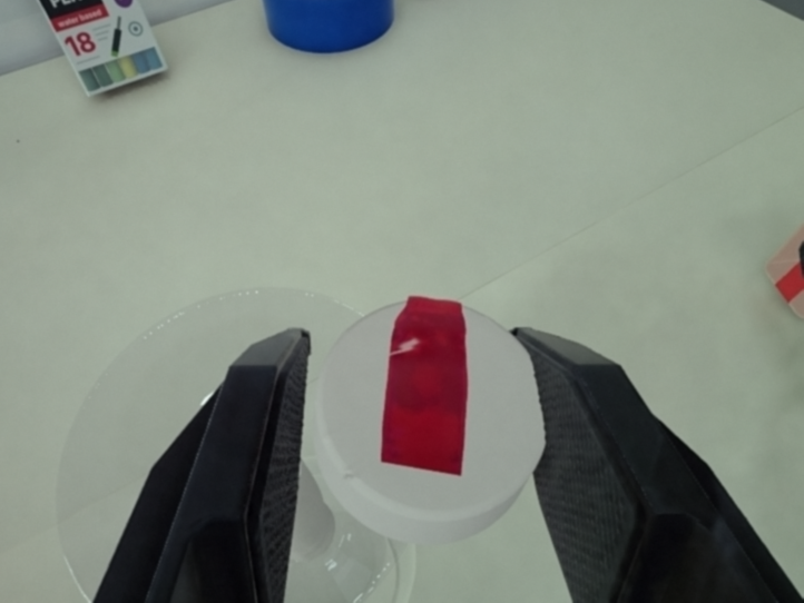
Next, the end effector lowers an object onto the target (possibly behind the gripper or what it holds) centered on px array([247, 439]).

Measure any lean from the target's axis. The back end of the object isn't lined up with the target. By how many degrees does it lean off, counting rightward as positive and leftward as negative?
+3°
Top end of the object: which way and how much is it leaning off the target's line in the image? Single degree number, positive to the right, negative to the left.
3°
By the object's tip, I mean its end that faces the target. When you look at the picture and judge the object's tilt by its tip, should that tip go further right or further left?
The tip should go further right.
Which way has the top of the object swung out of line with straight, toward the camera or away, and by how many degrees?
Toward the camera, 2°
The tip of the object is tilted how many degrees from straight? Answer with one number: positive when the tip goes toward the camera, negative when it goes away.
-2°
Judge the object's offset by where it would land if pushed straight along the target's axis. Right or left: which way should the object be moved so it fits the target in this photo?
left
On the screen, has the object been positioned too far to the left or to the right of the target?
It has been positioned too far to the right.
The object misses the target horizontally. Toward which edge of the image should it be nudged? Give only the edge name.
left
